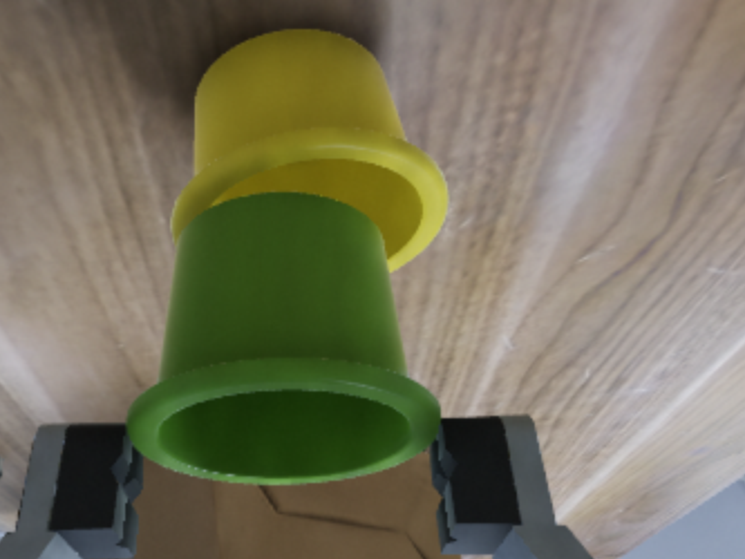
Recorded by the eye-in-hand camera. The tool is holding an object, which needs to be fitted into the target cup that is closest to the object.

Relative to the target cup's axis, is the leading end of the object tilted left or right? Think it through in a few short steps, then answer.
Leading end at (280, 251)
30 mm back along its center line: (283, 402)
If it were straight, that would be at (300, 401)
The difference has a component of 16.6 px left
At about 5.96 px/mm, that's 16.6 / 5.96 = 2.8 mm
Its back end leans asin(2.8 / 30) = 5° that way, so its leading end points right
Answer: Right

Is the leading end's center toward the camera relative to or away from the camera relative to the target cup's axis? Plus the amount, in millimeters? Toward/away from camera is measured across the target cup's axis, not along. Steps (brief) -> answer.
Leading end at (280, 251), target cup at (311, 231)
Gap along the axis ≈ 5.6 mm
Pushed straight in, it lands at (276, 226)
Its miss has a component of 9.8 px toward the camera
Scale that way ≈ 2.8 px/mm
Offset = 9.8 / 2.8 = 3.5 mm
Answer: Toward, 3.5 mm

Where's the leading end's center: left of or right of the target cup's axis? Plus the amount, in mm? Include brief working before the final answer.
Leading end at (280, 251), target cup at (311, 231)
Gap along the axis ≈ 5.6 mm
Pushed straight in, it lands at (276, 226)
Its miss has a component of 33.9 px left
Scale that way ≈ 5.1 px/mm
Offset = 33.9 / 5.1 = 6.6 mm
Answer: Left, 6.6 mm

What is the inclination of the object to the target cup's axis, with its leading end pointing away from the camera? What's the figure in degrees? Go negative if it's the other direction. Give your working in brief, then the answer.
Leading end at (280, 251)
30 mm back along its center line: (283, 402)
If it were straight, that would be at (300, 401)
The difference has a component of 0.8 px toward the camera
At about 2.23 px/mm, that's 0.8 / 2.23 = 0.4 mm
Its back end leans asin(0.4 / 30) = 1° that way, so its leading end points away from the camera
Answer: 1

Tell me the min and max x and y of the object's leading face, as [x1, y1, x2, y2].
[176, 189, 383, 301]

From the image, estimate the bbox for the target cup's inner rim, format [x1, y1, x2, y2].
[201, 162, 424, 287]

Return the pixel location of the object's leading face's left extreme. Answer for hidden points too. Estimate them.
(178, 258)

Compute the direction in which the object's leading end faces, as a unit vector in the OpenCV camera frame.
[-0.02, -0.81, 0.59]

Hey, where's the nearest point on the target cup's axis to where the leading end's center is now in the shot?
(315, 255)
